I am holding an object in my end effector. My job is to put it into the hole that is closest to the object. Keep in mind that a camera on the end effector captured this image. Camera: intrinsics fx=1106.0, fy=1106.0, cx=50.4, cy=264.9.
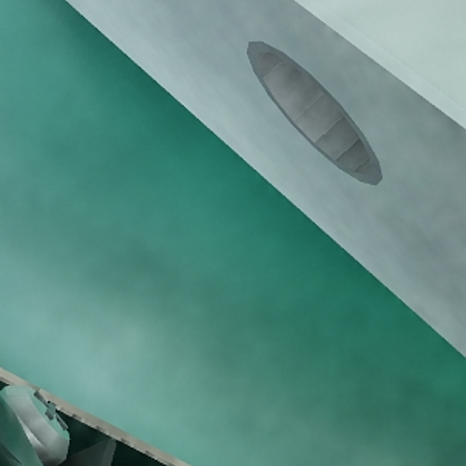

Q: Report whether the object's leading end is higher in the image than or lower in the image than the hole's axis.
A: Lower
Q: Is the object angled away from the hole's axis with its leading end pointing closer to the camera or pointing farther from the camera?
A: Closer
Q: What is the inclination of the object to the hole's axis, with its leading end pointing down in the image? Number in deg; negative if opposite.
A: 3
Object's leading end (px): (52, 409)
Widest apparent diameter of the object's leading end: 94 px
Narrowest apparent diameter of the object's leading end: 17 px
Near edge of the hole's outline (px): (328, 97)
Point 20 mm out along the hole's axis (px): (76, 325)
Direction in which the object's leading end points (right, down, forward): [0.77, -0.64, -0.10]
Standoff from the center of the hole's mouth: 24.7 mm
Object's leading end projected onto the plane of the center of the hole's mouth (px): (343, 147)
